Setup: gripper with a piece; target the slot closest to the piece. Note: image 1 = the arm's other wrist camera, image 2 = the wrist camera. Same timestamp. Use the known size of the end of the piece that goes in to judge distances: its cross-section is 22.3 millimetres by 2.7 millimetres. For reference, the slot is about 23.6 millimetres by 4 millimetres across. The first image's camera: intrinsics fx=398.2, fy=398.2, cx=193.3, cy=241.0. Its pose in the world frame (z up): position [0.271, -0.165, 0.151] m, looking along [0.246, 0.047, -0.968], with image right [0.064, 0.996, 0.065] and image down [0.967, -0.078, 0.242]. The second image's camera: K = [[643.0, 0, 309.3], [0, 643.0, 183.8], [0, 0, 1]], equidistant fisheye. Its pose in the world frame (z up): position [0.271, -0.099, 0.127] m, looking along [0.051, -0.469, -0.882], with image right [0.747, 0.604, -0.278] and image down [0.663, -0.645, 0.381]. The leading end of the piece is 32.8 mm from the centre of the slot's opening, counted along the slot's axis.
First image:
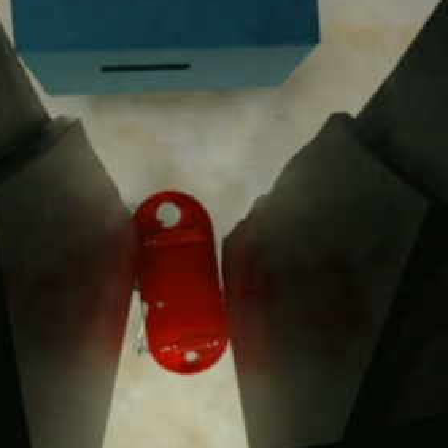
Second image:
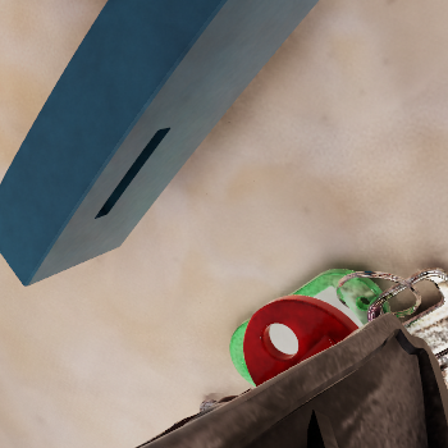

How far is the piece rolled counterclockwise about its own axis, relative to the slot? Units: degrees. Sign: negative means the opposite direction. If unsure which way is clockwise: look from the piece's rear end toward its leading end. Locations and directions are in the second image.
1
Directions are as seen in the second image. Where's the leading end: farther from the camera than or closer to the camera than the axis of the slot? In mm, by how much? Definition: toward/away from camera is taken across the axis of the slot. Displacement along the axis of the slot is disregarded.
closer, 2 mm
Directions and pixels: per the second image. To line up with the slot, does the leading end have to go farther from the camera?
yes
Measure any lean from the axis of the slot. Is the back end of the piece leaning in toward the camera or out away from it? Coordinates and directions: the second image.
toward
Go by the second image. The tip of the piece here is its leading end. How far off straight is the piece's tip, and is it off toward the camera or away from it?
4°, away from the camera
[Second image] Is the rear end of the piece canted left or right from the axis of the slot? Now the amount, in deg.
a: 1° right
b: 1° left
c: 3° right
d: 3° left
c
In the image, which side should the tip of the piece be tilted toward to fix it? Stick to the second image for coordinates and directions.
Right
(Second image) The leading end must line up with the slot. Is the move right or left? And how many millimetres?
left, 1 mm
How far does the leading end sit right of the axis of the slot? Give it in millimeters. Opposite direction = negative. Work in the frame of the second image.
1
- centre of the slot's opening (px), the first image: (145, 68)
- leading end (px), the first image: (164, 191)
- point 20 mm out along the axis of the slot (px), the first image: (151, 144)
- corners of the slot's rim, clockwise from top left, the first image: (99, 66), (190, 63), (189, 69), (101, 72)
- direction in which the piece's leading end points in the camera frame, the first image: [-0.16, -0.99, -0.02]
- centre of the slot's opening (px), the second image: (130, 175)
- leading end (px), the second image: (256, 311)
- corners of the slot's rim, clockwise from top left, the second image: (157, 129), (171, 126), (107, 214), (93, 219)
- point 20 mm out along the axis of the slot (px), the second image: (202, 260)
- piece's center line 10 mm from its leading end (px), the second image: (299, 354)
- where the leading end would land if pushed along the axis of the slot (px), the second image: (132, 167)
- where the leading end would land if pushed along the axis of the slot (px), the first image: (154, 65)
